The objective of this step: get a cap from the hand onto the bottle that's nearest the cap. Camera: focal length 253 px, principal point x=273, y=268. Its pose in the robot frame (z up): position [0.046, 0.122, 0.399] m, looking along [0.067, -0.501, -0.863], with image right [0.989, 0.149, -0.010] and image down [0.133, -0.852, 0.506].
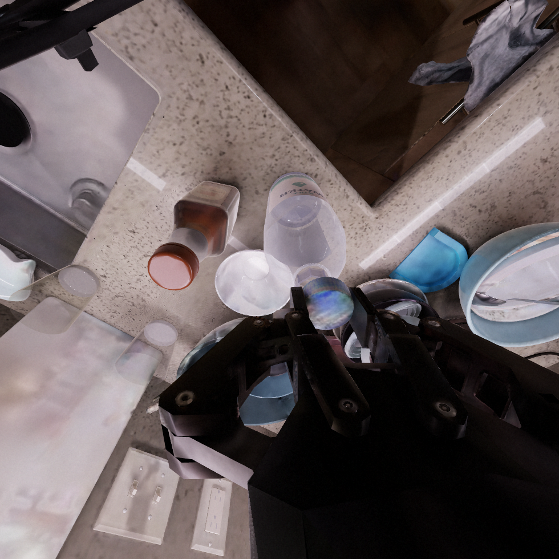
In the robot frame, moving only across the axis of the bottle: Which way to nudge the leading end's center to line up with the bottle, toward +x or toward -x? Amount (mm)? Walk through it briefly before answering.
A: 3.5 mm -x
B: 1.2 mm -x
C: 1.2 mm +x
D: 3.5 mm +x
Move to the right ≈ -5.6 mm, along [0.91, 0.42, 0.00]
Move further from the camera ≈ 3.9 mm, along [0.42, -0.91, 0.00]
x: -5.6 × 0.91 + 3.9 × 0.42 = -3.5 mm
Answer: A

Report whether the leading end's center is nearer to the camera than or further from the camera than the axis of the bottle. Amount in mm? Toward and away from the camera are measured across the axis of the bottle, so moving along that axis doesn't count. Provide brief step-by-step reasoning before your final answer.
Leading end at x=324, y=297, bottle at x=314, y=291
Gap along the axis ≈ 14.0 mm
Pushed straight on, it lands at x=320, y=285
Its miss has a component of 4.5 px nearer to the camera
Scale that way ≈ 1.14 px/mm
Offset = 4.5 / 1.14 = 3.9 mm
Answer: nearer, 3.9 mm

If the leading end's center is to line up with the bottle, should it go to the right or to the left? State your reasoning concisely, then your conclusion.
Leading end at x=324, y=297, bottle at x=314, y=291
Gap along the axis ≈ 14.0 mm
Pushed straight on, it lands at x=320, y=285
Its miss has a component of 7.9 px to the right
Scale that way ≈ 1.42 px/mm
Offset = 7.9 / 1.42 = 5.6 mm
Answer: left

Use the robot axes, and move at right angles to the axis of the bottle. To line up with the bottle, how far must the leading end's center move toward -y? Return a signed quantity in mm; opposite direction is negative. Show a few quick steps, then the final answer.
Move to the right ≈ -5.6 mm, along [0.91, 0.42, 0.00]
Move further from the camera ≈ 3.9 mm, along [0.42, -0.91, 0.00]
y: -5.6 × 0.42 + 3.9 × -0.91 = -5.9 mm
Answer: 5.9

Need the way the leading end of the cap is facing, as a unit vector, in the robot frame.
[0.00, 0.02, -1.00]

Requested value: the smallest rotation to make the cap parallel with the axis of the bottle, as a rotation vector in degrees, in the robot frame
[-1, 0, 0]
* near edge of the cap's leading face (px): x=319, y=276
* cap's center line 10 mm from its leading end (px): x=326, y=307
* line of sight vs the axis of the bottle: 36 degrees
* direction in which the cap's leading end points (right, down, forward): [0.01, -0.52, 0.85]
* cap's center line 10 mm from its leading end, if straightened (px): x=326, y=306
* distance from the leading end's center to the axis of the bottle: 6.8 mm
